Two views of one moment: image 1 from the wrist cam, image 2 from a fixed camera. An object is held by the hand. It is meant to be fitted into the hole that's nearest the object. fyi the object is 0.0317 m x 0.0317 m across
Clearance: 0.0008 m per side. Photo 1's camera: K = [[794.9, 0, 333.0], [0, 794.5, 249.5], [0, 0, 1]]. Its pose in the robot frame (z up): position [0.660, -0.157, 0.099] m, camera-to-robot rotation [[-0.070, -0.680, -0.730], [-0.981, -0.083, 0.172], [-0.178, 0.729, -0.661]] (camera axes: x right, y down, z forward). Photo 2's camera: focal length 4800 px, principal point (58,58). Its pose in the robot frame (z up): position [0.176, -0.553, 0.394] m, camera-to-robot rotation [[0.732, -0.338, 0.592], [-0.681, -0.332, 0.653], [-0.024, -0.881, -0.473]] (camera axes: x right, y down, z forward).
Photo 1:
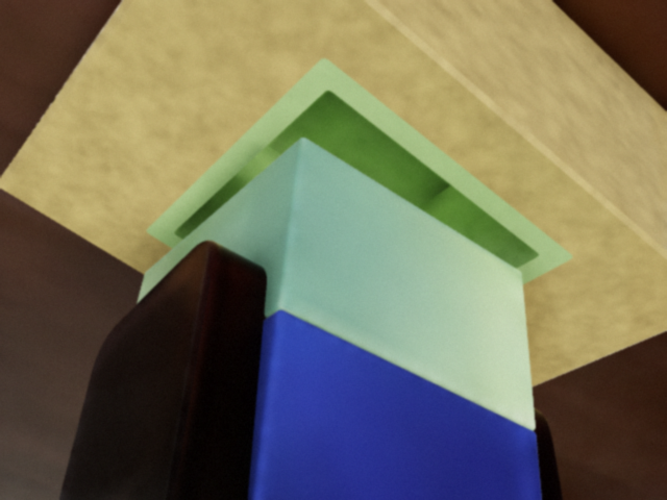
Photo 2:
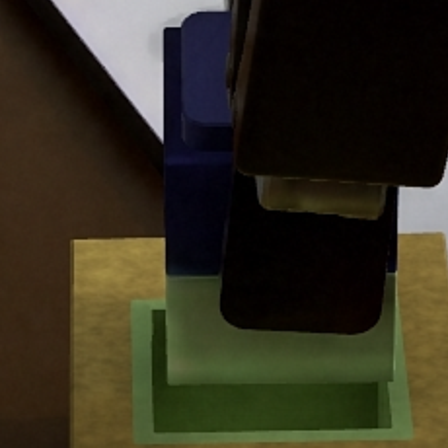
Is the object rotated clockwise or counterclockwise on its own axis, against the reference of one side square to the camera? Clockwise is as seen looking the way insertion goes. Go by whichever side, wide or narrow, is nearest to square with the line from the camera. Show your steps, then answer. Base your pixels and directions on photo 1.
Across its leading end, its midline runs from (213,210) to (425,322)
Square to the camera, that would run from (193,259) to (462,283)
So it's rolled about 36° clockwise
Final answer: clockwise
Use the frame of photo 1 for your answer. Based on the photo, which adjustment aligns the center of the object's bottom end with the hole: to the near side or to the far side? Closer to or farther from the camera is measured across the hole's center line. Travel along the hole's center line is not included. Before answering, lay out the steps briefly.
Photo 1: leading end at (328,271), hole at (348,243)
Photo 2: leading end at (278,312), hole at (268,367)
Let g be the gap along the axis, d the offset away from photo 1's camera, and s the offset to the right in photo 1
s ≈ -1.6 mm
In photo 1 it looks 3.7 mm out along the axis: 0.74 g + 0.67 d + 0.01 s = 3.7
In photo 2 it looks 7.8 mm out along the axis: 0.85 g - 0.28 d - 0.45 s = 7.8
Solving: g = 7.4 mm, d = -2.7 mm
Final answer: far side
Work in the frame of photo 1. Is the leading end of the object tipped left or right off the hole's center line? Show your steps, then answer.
Leading end at (328,271)
20 mm back along its center line: (313,430)
If it were straight, that would be at (291,419)
The difference has a component of 23.7 px right
At about 9.85 px/mm, that's 23.7 / 9.85 = 2.4 mm
Its back end leans asin(2.4 / 20) = 7° that way, so its leading end points left
Final answer: left
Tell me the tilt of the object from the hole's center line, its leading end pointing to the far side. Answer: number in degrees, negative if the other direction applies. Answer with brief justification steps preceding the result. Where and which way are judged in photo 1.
If it were straight, the object would be seen about 50° from end-on
It's seen about 55° from end-on
Its back end leans 55 - 50 = 5° to the far side, so its leading end points to the near side
Final answer: -5
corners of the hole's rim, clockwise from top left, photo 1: (172,233), (328,88), (540,255), (362,353)
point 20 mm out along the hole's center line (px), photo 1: (317,375)
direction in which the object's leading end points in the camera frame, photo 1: [0.07, -0.80, 0.60]
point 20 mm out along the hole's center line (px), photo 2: (268,246)
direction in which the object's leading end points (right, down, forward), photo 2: [0.03, 0.81, 0.59]
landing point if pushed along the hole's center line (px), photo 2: (278,357)
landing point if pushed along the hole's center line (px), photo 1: (339,226)
